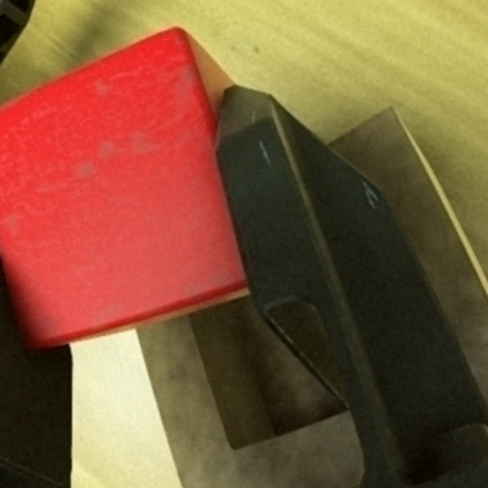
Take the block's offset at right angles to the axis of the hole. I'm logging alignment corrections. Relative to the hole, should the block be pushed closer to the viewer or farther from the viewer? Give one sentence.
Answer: It should be pushed closer to the viewer.
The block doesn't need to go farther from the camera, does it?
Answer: No, it doesn't.
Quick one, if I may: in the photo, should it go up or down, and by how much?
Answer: Down, 17 mm
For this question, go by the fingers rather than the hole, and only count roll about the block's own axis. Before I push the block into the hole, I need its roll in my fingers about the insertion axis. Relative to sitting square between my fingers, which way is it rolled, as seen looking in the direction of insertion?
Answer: Clockwise
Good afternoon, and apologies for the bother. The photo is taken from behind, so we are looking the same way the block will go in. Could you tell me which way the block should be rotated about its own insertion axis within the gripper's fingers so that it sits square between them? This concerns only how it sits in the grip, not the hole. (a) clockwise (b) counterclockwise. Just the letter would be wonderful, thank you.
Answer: b
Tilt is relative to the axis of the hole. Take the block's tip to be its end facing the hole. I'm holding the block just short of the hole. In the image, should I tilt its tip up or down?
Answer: Down
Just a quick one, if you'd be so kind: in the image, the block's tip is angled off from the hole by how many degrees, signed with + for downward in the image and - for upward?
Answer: -4.7°
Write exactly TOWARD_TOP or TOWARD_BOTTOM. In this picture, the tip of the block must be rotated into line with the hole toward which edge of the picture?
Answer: TOWARD_BOTTOM
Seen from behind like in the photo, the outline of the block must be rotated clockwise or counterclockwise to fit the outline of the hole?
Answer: counterclockwise
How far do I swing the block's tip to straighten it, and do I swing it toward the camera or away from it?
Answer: 14.5°, toward the camera
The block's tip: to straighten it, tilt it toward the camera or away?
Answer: Toward, by 14.5°.
